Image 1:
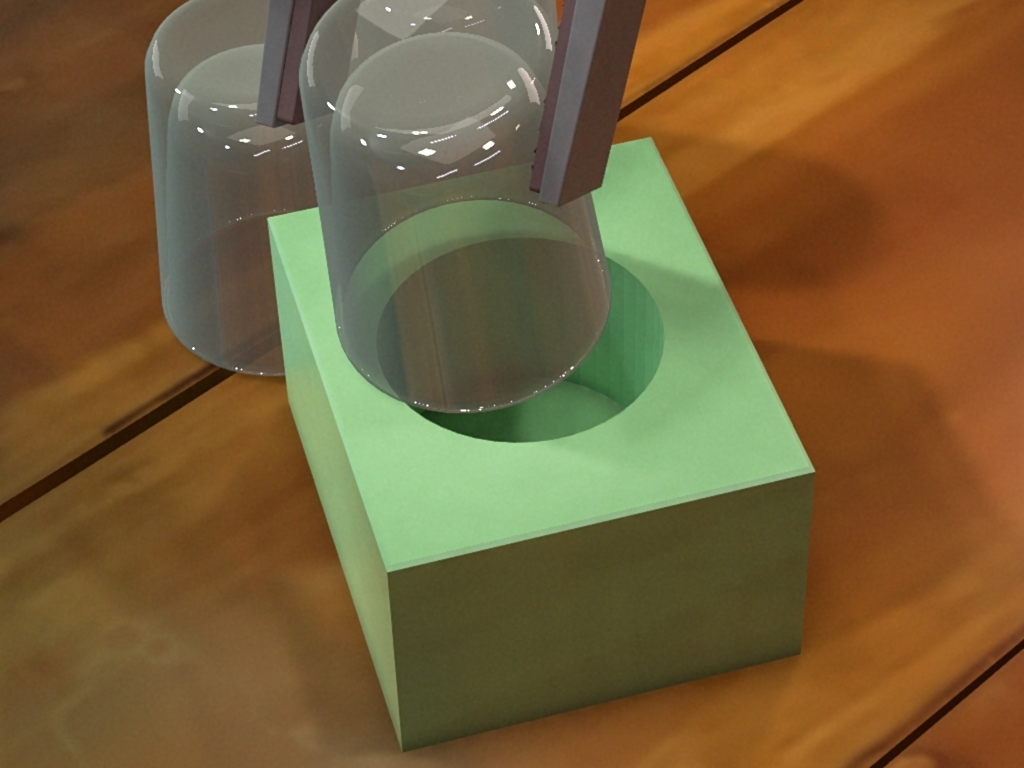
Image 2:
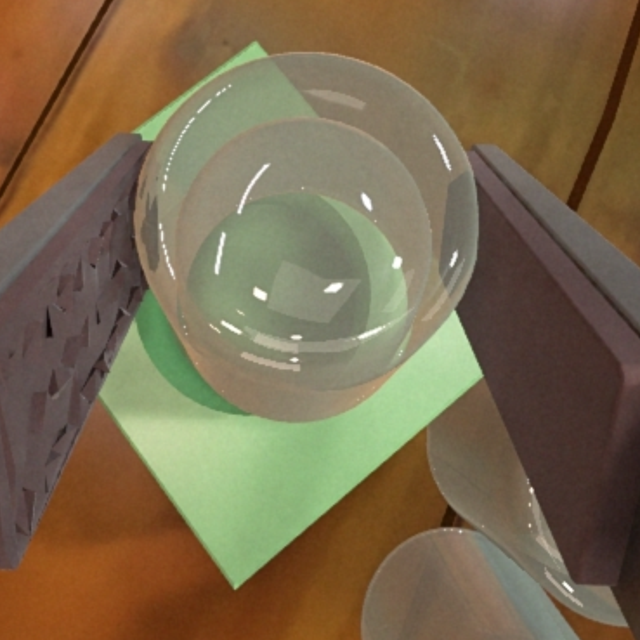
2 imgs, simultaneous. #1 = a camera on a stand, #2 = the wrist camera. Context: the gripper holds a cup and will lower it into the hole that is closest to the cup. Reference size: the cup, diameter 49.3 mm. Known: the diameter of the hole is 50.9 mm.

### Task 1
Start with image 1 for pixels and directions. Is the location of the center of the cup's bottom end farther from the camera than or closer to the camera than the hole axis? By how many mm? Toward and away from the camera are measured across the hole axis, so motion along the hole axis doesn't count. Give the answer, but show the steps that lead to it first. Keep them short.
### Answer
Leading end at [473, 302], hole at [520, 336]
Gap along the axis ≈ 3.6 mm
Pushed straight in, it lands at [473, 317]
Its miss has a component of 21.0 px farther from the camera
Scale that way ≈ 3.99 px/mm
Offset = 21.0 / 3.99 = 5.3 mm
Answer: 5.3 mm farther
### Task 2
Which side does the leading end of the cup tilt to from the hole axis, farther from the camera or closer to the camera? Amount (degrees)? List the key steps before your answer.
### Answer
If it were straight, the cup would be seen about 45° from end-on
It's seen about 38° from end-on
Its back end leans 45 - 38 = 7° closer to the camera, so its leading end points farther from the camera
Answer: 7 degrees farther
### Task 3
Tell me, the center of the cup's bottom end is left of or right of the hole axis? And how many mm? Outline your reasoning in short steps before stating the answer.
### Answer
Leading end at [473, 302], hole at [520, 336]
Gap along the axis ≈ 3.6 mm
Pushed straight in, it lands at [473, 317]
Its miss has a component of 45.5 px left
Scale that way ≈ 5.63 px/mm
Offset = 45.5 / 5.63 = 8.1 mm
Answer: 8.1 mm left
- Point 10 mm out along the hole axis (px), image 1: [519, 296]
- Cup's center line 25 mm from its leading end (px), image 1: [456, 213]
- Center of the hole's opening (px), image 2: [252, 291]
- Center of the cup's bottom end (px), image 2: [296, 298]
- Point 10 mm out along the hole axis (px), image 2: [248, 289]
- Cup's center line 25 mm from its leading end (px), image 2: [299, 271]
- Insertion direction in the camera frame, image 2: [0.00, 0.19, 0.98]
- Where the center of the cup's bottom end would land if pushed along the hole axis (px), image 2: [296, 298]
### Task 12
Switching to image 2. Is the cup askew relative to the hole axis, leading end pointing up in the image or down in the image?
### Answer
Down
